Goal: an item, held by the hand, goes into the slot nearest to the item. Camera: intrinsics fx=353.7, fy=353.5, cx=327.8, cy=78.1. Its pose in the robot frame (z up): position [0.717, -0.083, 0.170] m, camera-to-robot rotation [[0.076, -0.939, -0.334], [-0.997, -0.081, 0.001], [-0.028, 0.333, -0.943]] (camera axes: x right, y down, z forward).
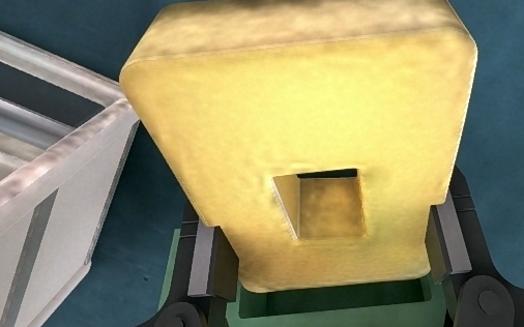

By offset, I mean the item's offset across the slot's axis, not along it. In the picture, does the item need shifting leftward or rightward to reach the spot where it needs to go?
It needs shifting leftward.
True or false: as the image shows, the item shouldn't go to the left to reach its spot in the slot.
False
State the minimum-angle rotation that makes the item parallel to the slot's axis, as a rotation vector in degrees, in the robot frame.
[0, -10, 3]
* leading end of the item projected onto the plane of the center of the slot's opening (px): (337, 257)
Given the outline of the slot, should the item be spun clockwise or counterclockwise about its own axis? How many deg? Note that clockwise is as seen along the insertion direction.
clockwise, 1°
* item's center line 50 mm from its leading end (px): (324, 186)
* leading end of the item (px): (336, 255)
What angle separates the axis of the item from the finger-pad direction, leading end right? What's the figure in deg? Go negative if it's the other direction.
0
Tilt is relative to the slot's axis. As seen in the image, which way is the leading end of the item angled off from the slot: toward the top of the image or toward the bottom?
bottom
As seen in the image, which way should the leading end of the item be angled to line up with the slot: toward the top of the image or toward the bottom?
top
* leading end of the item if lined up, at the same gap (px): (329, 265)
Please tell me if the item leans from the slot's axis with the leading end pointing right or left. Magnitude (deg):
left, 3°
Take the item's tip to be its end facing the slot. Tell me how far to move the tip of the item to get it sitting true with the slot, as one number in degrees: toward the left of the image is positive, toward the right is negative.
-3°
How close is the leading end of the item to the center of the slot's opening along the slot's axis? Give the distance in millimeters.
Hard to tell from nearly end-on: roughly 2 to 20 mm. A look from the side would settle it.
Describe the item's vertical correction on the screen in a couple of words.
Move it down
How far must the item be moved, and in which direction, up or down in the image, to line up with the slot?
3.7 mm down
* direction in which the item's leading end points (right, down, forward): [0.09, 0.77, 0.64]
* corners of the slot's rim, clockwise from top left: (244, 239), (415, 220), (432, 300), (238, 319)
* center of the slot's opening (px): (330, 267)
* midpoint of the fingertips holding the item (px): (324, 171)
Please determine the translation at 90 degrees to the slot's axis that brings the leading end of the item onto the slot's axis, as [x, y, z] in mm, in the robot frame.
[-2.5, 2.7, 3.0]
